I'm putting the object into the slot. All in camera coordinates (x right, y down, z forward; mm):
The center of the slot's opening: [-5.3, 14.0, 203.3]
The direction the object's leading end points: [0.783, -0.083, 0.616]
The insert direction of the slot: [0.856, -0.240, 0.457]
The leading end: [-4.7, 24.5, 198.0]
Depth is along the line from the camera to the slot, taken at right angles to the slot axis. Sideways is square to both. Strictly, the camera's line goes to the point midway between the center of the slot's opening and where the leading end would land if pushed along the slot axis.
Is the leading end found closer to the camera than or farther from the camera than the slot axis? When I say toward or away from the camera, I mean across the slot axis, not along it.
closer
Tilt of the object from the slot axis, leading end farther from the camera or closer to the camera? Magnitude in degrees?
farther, 12 degrees
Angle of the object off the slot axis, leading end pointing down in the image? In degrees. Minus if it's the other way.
6
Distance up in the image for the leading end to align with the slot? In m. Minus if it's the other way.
0.0105
